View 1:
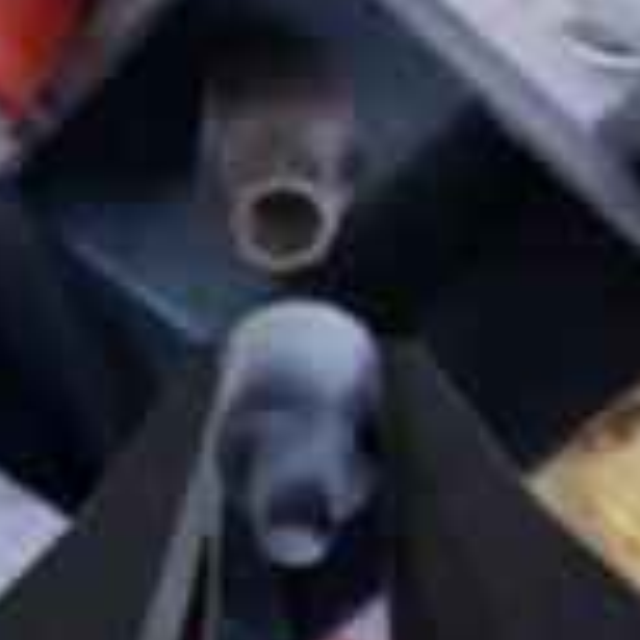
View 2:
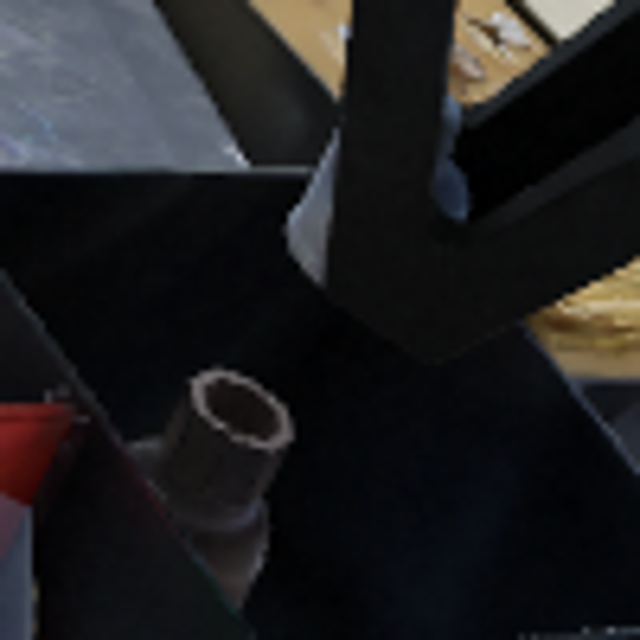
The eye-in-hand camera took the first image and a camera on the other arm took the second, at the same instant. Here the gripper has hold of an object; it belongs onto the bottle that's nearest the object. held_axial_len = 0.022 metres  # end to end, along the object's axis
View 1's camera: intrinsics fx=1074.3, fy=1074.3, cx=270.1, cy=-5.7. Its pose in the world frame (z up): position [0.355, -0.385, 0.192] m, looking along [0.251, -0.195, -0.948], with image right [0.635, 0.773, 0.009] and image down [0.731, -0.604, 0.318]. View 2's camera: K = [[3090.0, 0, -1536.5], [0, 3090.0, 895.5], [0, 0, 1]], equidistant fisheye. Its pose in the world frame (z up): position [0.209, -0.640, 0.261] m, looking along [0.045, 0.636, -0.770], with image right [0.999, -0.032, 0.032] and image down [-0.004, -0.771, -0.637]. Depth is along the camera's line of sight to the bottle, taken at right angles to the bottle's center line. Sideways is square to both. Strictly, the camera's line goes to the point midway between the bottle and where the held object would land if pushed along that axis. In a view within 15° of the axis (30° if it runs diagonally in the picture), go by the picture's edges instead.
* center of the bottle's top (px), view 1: [284, 223]
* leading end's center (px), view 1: [302, 371]
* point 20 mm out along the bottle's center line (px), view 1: [288, 326]
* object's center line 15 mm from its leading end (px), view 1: [298, 480]
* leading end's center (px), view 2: [358, 261]
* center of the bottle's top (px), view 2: [241, 409]
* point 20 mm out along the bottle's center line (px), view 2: [315, 265]
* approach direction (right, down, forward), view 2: [-0.03, 0.64, 0.77]
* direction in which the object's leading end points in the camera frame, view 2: [0.02, 0.60, 0.80]
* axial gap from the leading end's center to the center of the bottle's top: 22 mm
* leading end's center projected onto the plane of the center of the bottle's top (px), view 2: [275, 420]
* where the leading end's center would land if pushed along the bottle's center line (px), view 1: [295, 252]
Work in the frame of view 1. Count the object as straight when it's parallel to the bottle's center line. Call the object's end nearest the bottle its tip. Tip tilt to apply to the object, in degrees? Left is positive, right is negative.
+4°
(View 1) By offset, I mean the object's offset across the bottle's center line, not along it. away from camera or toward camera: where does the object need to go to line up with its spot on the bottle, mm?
toward camera, 4 mm
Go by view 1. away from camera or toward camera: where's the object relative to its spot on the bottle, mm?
away from camera, 4 mm
